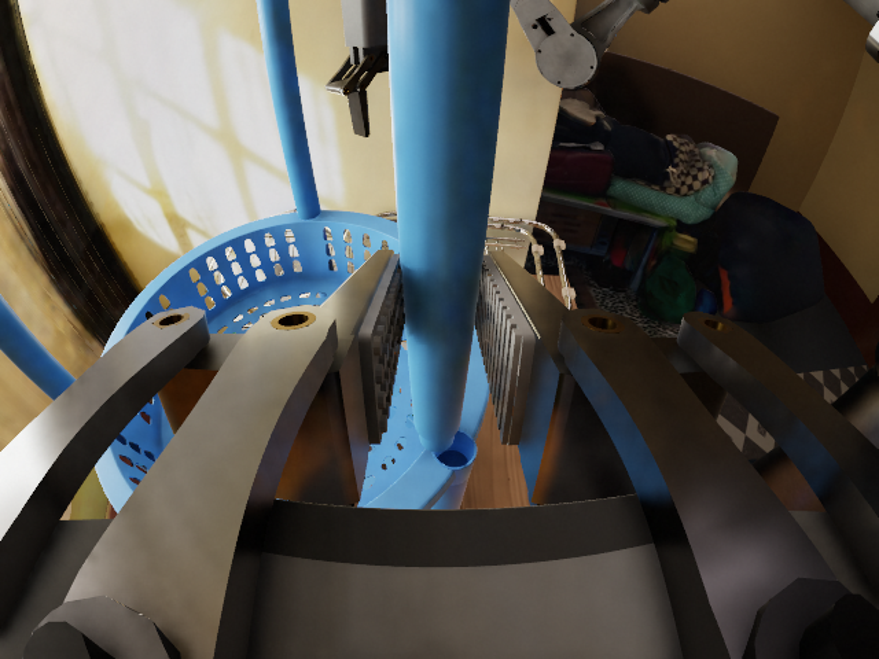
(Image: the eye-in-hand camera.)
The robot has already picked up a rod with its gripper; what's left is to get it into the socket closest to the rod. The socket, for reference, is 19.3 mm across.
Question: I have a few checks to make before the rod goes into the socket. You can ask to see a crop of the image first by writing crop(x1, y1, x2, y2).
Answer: crop(370, 350, 520, 500)
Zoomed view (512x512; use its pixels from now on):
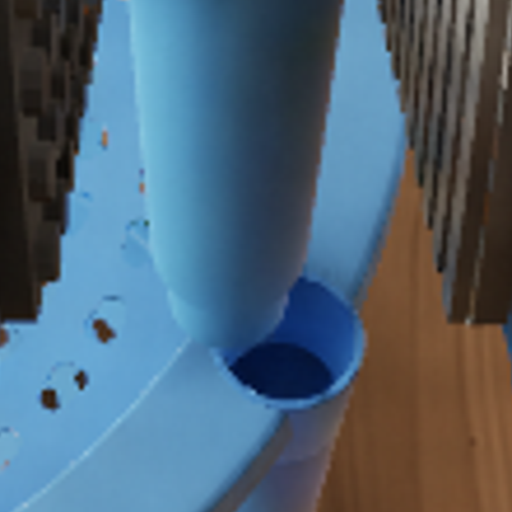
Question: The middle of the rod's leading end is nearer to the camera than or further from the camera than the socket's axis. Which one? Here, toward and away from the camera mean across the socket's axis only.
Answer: Further
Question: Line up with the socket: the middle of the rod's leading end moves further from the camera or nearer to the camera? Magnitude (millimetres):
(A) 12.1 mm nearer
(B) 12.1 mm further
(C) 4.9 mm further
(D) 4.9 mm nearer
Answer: D
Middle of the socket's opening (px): (287, 337)
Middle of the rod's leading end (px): (228, 297)
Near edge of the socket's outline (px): (283, 400)
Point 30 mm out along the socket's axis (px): (299, 250)
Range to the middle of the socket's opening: 19.3 cm
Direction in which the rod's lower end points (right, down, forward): [-0.02, 0.64, 0.77]
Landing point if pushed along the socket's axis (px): (228, 302)
